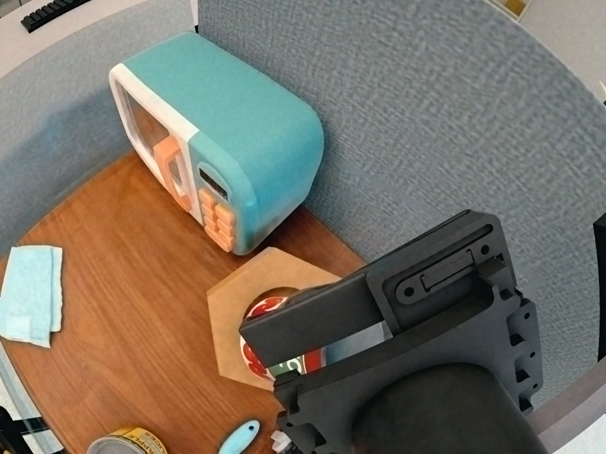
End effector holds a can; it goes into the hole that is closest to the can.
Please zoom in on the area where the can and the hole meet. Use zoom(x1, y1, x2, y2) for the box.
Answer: zoom(140, 194, 400, 454)
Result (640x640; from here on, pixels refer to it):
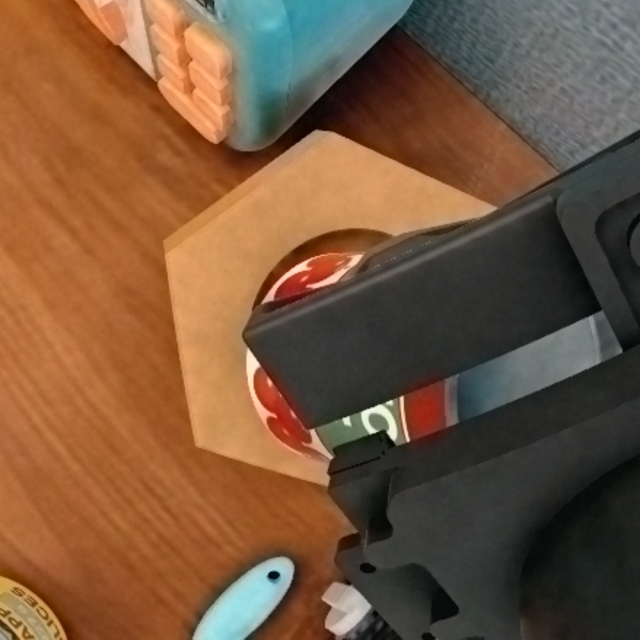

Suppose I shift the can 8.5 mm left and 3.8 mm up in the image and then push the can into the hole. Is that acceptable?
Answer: Not yet. That move goes the wrong way. Swing the can's rear end 21° left and 11° down in the image, pivoting on its leading end. Move the can 8.5 mm right and 3.8 mm up in the image. Then slide it straight in.

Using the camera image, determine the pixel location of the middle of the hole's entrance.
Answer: (352, 329)

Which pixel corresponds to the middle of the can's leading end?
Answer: (340, 358)

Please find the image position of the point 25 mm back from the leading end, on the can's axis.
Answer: (392, 365)

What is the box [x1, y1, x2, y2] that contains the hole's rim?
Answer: [249, 228, 449, 424]

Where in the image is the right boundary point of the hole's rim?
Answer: (449, 320)

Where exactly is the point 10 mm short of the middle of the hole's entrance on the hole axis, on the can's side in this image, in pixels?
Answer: (361, 338)

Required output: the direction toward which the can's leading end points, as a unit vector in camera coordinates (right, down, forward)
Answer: [-0.64, 0.21, 0.74]

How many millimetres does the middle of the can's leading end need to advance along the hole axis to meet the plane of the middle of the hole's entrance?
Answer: 15.4 mm

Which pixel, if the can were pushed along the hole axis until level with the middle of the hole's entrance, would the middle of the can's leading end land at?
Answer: (327, 343)
